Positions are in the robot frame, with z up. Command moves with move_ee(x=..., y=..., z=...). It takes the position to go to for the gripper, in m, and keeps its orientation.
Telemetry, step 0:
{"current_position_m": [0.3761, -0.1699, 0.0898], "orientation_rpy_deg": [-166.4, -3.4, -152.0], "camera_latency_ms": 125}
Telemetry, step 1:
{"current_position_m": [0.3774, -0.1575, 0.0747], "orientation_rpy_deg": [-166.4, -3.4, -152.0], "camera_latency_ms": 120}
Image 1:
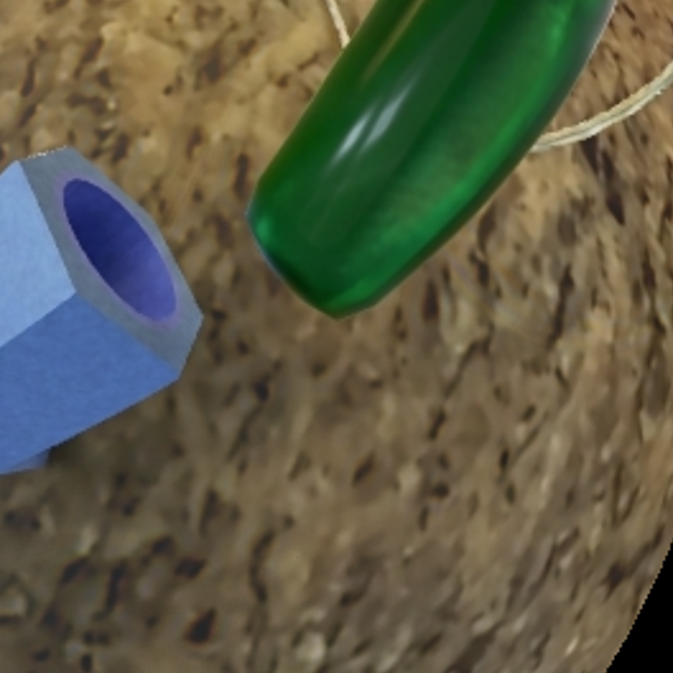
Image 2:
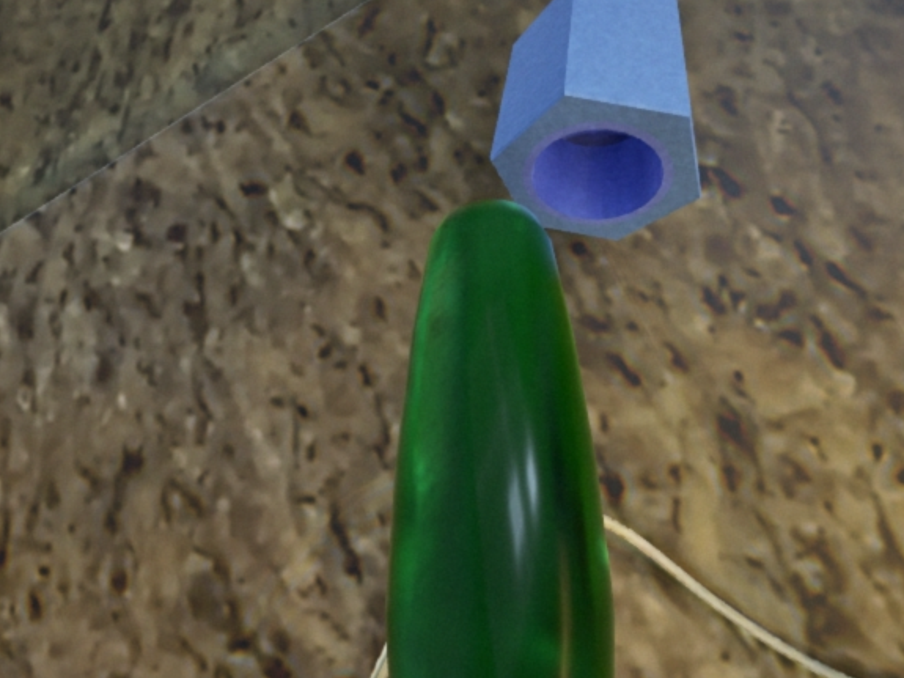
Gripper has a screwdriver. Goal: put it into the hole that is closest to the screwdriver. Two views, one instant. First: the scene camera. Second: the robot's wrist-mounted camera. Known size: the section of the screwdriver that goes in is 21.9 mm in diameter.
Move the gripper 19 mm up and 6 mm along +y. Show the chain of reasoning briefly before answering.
Now at [0.3774, -0.1575, 0.0747]
Move by [0.0000, 0.0060, 0.0190]
x: 0.3774 + 0.0000 = 0.3774
y: -0.1575 + 0.0060 = -0.1515
z: 0.0747 + 0.0190 = 0.0937
Answer: move_ee(x=0.3774, y=-0.1515, z=0.0937)
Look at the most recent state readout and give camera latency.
120 ms
